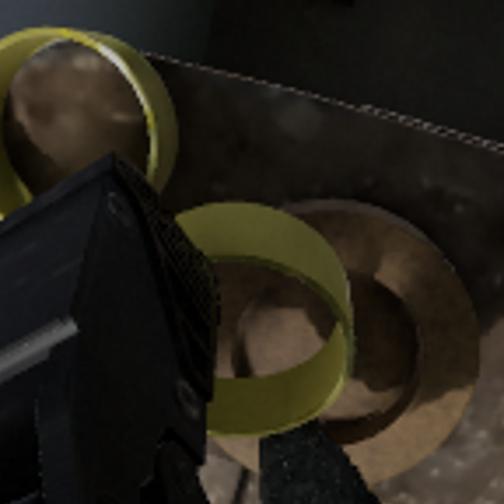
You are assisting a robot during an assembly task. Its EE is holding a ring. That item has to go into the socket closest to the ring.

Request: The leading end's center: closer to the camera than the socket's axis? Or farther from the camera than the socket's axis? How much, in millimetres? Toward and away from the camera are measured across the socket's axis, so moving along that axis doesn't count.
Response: 21.5 mm closer
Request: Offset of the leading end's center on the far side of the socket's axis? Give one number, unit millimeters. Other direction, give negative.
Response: -21.5
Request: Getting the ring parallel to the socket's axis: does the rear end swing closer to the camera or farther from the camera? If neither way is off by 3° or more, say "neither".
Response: Closer
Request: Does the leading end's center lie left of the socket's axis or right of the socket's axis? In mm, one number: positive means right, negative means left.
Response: -23.4
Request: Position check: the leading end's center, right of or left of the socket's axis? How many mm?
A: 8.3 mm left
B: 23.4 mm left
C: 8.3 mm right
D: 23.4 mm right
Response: B
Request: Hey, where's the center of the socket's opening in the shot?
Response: [326, 361]
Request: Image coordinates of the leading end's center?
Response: [239, 300]
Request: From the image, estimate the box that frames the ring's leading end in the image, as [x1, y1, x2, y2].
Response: [131, 200, 349, 382]
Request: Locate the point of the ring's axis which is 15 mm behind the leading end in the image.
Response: [235, 341]
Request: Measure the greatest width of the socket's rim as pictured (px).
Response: 192
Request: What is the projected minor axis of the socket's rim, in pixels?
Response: 179
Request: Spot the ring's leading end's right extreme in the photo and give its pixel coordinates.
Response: [350, 309]
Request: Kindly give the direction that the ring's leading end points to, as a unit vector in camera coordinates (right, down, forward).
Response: [0.05, -0.64, 0.77]
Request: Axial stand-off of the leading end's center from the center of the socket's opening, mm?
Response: Can't tell exactly at this size: about 17 to 38 mm. A closer look would settle it.
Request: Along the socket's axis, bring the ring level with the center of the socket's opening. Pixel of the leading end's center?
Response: [248, 274]
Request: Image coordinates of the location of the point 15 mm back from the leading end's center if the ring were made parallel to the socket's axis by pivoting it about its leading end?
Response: [232, 321]
